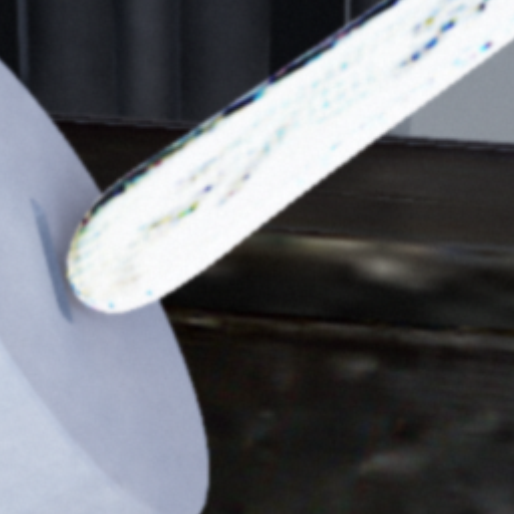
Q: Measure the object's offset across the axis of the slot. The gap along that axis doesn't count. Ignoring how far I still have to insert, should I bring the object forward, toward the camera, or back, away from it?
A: I should bring it back.
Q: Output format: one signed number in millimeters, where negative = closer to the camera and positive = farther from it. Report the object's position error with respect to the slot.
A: -2.1
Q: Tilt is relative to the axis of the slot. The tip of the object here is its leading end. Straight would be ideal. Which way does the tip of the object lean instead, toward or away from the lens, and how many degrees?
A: Away from the lens, 2°
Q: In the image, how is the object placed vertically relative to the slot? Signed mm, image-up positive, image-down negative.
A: -3.7 mm
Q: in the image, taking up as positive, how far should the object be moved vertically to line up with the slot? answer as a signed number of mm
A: +3.7 mm
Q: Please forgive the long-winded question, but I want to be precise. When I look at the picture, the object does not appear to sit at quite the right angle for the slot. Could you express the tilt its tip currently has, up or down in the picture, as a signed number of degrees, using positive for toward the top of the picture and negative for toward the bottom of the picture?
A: -5°
